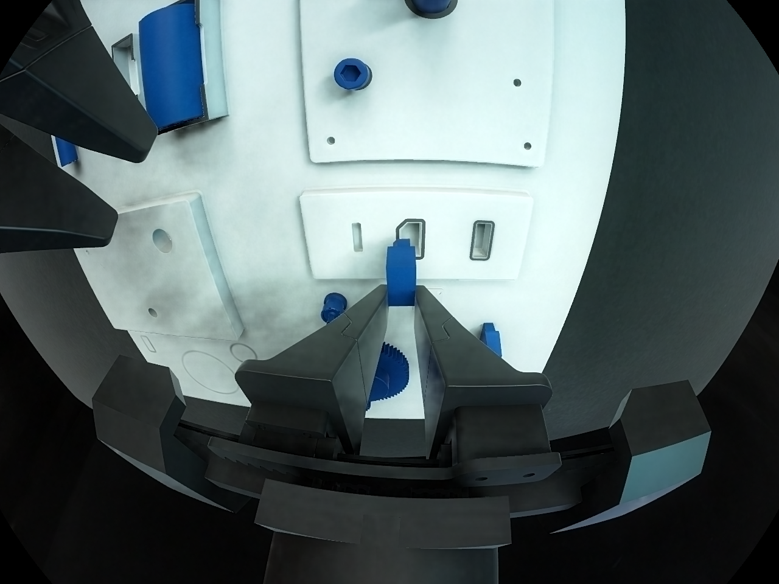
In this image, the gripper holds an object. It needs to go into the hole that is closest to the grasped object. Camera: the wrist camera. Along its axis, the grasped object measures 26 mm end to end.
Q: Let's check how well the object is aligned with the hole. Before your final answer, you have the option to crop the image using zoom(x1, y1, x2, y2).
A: zoom(350, 200, 460, 310)
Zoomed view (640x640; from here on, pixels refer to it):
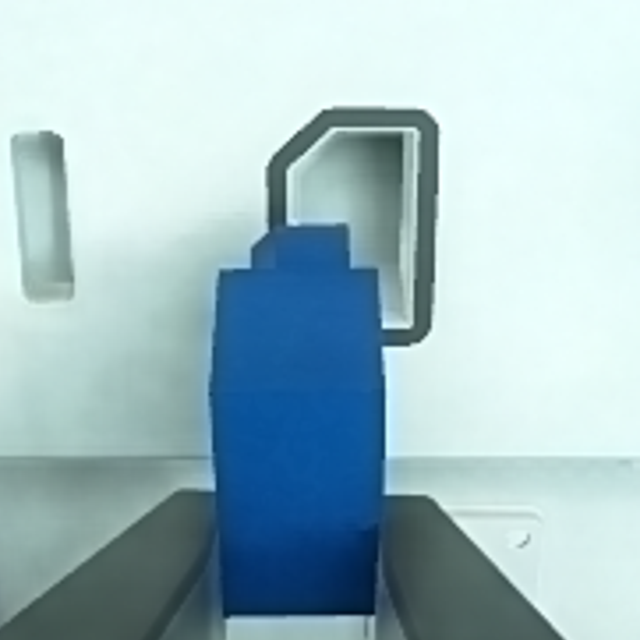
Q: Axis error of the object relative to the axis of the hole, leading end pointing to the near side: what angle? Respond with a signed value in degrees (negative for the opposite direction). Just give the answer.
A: 4.5
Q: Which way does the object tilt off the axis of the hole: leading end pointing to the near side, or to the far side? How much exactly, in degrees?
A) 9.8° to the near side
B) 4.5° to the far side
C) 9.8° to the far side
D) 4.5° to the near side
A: D
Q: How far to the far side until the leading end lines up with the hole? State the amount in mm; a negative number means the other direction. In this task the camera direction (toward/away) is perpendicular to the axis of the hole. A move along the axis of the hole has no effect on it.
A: -3
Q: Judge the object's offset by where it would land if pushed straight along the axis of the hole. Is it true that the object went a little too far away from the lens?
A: Yes
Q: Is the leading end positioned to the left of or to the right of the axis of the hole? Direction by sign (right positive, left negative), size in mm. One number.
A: -4
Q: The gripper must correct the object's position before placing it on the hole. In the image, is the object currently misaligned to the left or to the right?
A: To the left
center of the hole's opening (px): [352, 231]
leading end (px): [301, 309]
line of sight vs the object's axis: 33.3°
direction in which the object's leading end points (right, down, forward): [0.03, -0.65, 0.76]
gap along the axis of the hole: 9 mm
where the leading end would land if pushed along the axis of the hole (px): [301, 261]
